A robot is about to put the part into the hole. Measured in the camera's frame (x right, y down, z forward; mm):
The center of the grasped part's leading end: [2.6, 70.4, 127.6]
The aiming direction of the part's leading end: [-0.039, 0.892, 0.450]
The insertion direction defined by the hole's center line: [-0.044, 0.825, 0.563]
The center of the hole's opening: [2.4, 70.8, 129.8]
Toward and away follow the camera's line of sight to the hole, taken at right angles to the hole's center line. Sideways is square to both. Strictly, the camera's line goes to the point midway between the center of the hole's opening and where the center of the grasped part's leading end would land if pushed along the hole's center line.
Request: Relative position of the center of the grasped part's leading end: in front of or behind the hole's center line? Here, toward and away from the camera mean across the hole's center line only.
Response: In front
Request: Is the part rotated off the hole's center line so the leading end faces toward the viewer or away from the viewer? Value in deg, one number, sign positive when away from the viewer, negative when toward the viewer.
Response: -7
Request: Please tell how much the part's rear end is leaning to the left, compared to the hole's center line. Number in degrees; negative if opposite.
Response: 1
